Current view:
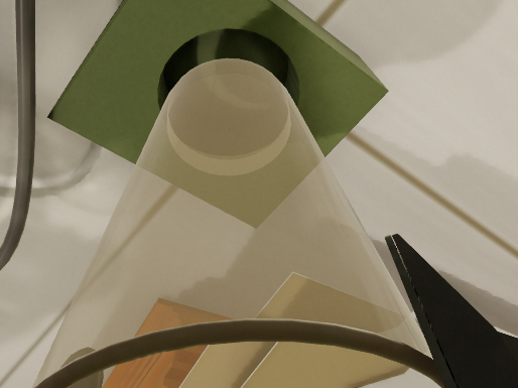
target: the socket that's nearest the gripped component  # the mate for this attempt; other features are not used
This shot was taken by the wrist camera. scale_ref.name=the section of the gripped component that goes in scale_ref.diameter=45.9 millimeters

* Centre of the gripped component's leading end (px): (228, 112)
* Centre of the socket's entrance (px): (229, 96)
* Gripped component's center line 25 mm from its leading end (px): (230, 161)
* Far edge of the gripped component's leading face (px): (234, 160)
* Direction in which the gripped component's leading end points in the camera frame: [-0.05, -0.51, 0.86]
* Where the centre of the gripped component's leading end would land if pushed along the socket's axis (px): (227, 104)
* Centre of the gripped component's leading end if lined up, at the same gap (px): (230, 104)
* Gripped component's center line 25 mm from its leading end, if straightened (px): (233, 156)

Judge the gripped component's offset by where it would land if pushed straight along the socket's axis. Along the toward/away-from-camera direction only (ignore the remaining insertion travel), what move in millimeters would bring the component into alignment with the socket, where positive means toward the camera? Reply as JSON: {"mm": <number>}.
{"mm": 2.7}

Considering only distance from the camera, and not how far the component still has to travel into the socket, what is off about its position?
It is too far from the camera

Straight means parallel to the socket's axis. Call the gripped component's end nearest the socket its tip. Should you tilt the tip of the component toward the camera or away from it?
away

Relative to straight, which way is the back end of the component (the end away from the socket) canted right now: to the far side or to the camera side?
Far side

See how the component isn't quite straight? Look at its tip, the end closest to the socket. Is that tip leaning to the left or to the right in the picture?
Right

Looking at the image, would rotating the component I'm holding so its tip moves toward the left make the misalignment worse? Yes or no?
No
